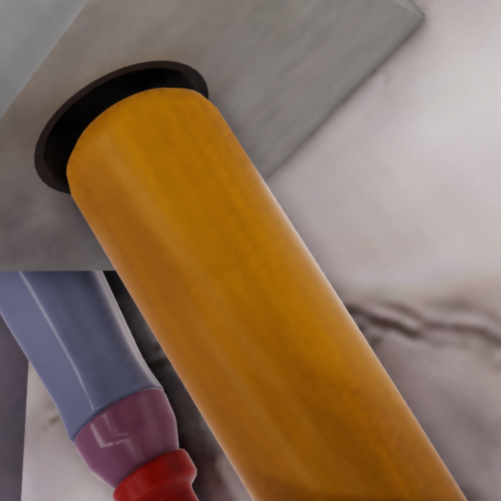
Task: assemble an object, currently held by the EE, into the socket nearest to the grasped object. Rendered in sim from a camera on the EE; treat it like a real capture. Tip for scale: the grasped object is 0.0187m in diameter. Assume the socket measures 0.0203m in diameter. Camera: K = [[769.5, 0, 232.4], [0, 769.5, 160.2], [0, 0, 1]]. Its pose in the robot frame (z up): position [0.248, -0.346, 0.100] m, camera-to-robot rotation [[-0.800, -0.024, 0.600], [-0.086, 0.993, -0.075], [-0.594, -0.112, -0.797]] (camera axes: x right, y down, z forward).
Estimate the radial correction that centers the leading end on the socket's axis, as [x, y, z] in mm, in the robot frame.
[1.7, 1.7, -2.5]

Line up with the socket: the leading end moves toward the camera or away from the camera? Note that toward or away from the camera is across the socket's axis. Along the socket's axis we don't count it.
away

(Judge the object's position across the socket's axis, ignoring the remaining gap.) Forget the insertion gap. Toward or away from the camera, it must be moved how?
Away from the camera

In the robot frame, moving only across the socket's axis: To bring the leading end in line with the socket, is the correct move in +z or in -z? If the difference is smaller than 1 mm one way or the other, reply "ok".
-z

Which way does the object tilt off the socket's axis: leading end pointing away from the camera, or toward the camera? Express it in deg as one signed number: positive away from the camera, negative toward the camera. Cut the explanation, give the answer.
-4

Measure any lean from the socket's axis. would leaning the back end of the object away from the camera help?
no

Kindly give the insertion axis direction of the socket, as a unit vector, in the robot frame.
[0.69, -0.72, 0.00]

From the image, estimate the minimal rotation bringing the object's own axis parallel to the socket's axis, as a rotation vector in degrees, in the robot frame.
[2, 2, 2]

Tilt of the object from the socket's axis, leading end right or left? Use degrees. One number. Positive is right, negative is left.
0

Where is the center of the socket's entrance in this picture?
(125, 132)

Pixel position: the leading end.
(132, 130)

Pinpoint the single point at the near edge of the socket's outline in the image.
(97, 86)

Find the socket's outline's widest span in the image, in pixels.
172 px

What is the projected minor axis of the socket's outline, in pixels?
97 px

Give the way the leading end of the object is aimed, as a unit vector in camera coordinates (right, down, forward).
[-0.51, -0.75, 0.41]

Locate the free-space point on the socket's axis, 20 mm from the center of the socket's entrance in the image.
(206, 266)

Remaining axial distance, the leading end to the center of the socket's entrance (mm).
2.6 mm

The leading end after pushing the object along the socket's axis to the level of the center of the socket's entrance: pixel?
(122, 114)

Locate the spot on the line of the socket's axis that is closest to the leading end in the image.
(134, 147)

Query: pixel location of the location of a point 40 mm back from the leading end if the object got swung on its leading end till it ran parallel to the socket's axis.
(327, 452)

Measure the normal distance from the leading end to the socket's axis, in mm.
3.5 mm
